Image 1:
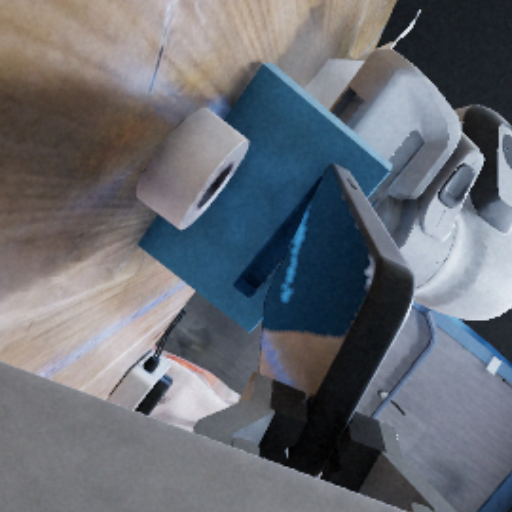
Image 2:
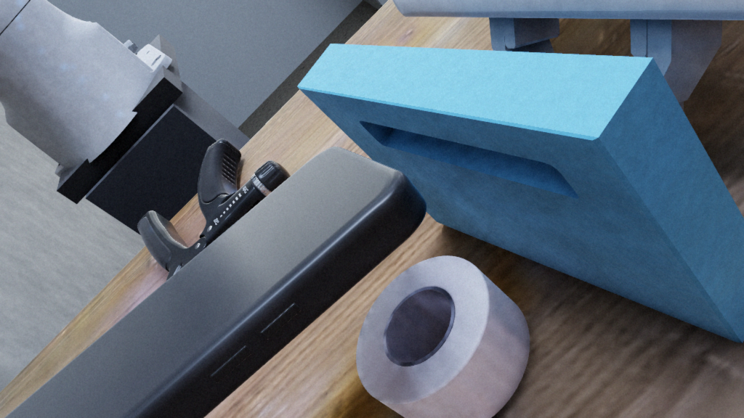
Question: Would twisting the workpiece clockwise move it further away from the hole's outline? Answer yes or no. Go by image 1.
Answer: No
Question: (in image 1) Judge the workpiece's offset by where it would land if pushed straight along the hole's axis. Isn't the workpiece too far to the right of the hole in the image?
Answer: Yes
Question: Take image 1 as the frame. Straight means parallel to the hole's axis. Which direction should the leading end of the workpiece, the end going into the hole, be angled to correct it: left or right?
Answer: right
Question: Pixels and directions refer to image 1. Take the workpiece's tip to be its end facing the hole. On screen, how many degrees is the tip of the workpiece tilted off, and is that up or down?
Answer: 2°, down
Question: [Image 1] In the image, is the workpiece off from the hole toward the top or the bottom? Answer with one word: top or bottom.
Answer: top
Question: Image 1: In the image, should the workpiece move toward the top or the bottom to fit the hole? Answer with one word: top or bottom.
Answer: bottom
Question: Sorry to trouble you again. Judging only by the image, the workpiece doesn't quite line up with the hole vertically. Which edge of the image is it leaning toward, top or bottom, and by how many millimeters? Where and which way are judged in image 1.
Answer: Top, 7.7 mm
